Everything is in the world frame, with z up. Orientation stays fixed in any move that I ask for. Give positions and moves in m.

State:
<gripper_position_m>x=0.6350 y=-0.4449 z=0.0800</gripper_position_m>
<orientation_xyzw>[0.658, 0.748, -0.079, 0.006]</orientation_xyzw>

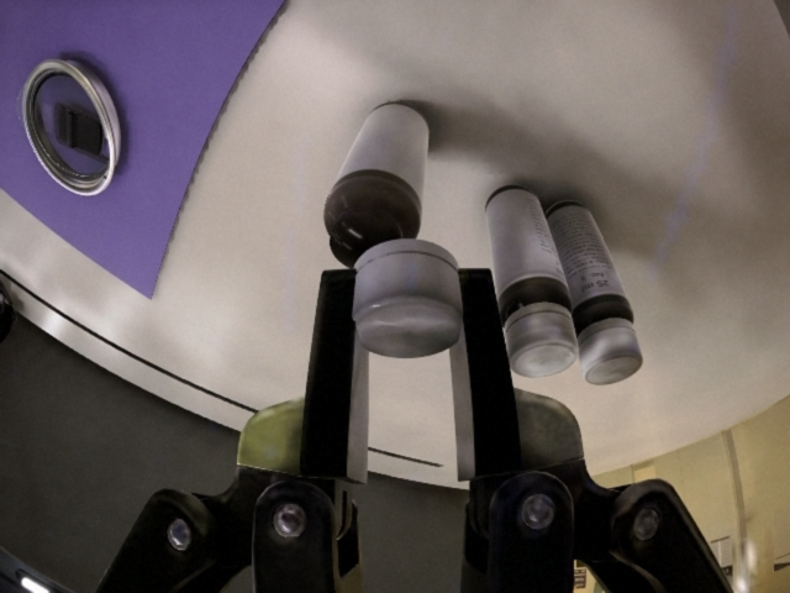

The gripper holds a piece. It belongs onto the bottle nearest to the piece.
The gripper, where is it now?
x=0.6350 y=-0.4449 z=0.0800
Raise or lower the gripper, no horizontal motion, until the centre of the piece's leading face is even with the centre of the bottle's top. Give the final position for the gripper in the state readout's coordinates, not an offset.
x=0.6350 y=-0.4449 z=0.0714
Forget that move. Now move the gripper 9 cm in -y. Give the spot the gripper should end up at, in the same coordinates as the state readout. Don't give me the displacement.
x=0.6350 y=-0.5349 z=0.0800
